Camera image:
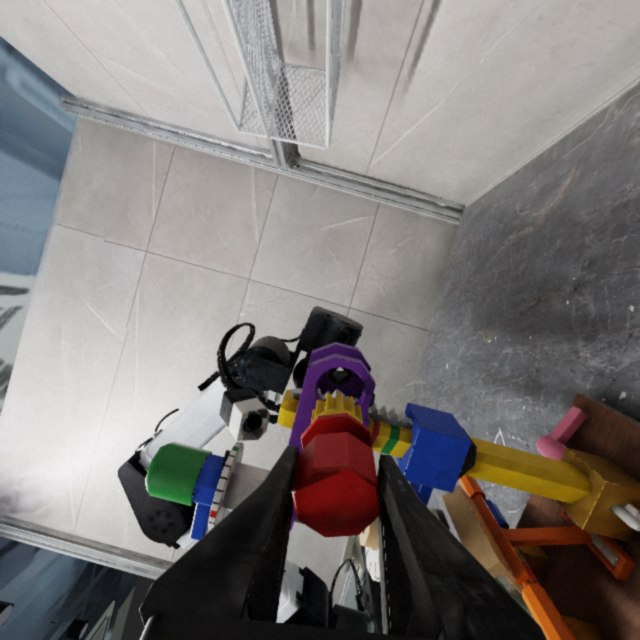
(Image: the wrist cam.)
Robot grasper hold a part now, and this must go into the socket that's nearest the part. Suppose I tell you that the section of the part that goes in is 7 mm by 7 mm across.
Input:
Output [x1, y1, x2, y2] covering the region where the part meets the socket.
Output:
[310, 350, 410, 450]
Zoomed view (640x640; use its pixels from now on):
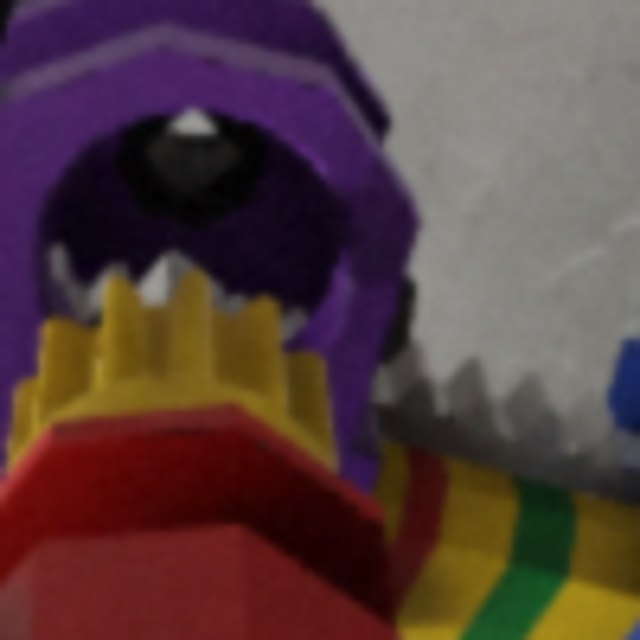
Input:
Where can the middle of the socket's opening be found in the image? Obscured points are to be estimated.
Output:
(191, 156)
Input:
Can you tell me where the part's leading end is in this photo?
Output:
(175, 278)
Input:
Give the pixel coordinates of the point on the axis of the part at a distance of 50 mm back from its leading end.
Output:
(172, 614)
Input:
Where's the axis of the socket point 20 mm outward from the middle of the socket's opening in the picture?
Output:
(193, 227)
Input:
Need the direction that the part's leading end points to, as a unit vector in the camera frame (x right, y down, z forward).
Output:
[0.05, -0.28, 0.96]
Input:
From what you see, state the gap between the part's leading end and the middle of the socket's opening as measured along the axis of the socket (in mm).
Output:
22.0 mm
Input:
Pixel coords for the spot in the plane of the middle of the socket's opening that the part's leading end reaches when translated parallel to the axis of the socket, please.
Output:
(174, 195)
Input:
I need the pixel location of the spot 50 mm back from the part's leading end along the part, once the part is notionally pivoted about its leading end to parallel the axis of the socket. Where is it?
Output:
(176, 552)
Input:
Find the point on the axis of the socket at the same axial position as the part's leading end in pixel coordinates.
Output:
(193, 235)
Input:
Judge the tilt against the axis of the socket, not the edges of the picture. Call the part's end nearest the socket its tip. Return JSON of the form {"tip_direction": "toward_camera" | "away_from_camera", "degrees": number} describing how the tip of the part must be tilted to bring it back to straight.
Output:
{"tip_direction": "away_from_camera", "degrees": 6}
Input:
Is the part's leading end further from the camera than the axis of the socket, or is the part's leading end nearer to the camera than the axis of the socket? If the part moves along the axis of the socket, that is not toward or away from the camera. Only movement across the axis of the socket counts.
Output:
Further
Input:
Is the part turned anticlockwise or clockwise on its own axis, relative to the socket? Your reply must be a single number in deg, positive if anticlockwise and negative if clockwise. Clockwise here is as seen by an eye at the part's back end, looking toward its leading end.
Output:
8
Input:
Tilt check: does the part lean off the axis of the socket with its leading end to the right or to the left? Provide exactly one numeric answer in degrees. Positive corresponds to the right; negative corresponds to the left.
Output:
0
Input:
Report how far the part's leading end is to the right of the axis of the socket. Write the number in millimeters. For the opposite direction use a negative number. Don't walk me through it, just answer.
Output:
-1.8
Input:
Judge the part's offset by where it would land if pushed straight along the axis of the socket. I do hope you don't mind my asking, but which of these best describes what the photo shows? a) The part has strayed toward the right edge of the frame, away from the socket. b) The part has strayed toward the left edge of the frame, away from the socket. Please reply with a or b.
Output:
b
